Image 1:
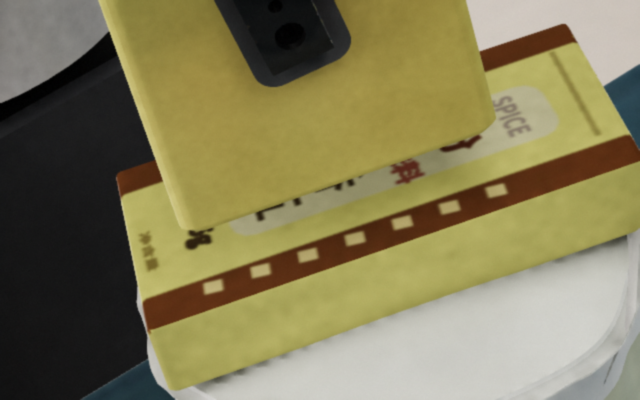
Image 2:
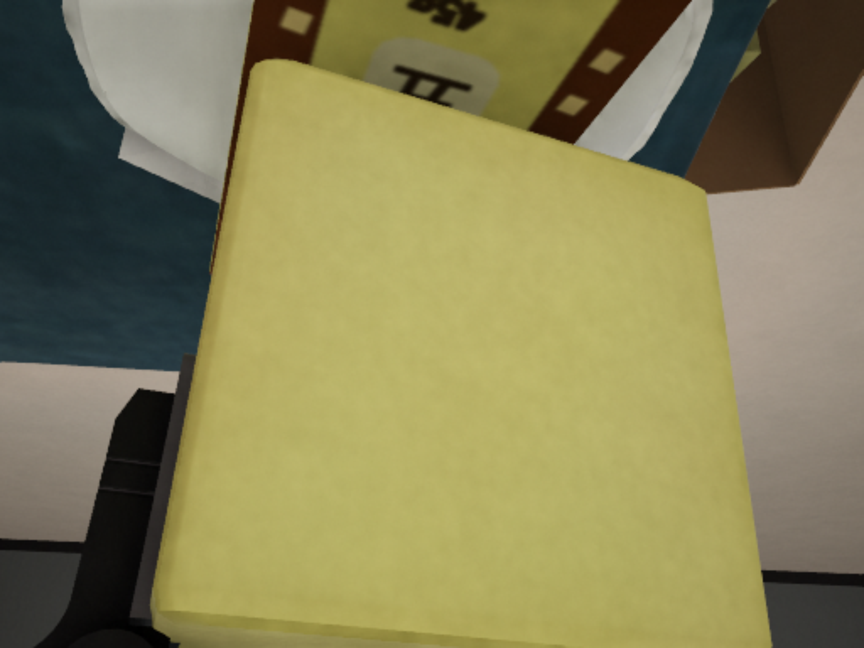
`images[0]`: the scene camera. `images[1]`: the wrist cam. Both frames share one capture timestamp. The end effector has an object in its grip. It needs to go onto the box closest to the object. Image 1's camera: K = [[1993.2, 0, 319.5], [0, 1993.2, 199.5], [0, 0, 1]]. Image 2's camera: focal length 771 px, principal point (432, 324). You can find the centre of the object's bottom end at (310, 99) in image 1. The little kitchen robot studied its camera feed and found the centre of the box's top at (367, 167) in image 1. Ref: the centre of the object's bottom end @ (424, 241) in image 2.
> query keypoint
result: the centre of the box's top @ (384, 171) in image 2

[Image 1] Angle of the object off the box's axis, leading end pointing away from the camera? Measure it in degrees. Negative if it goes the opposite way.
0
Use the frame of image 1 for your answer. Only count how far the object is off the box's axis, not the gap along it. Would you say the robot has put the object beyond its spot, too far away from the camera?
Yes
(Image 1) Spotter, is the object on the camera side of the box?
No
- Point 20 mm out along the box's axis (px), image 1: (347, 103)
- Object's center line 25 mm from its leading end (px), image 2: (416, 365)
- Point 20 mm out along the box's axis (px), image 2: (375, 256)
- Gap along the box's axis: 19.3 mm
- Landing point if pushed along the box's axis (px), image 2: (430, 157)
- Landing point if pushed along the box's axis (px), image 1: (329, 161)
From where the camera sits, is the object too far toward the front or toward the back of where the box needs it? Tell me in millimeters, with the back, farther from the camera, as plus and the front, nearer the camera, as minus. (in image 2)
-5.8 mm
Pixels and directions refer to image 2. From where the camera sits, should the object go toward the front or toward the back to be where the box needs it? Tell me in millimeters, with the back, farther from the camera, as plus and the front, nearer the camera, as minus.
+5.8 mm
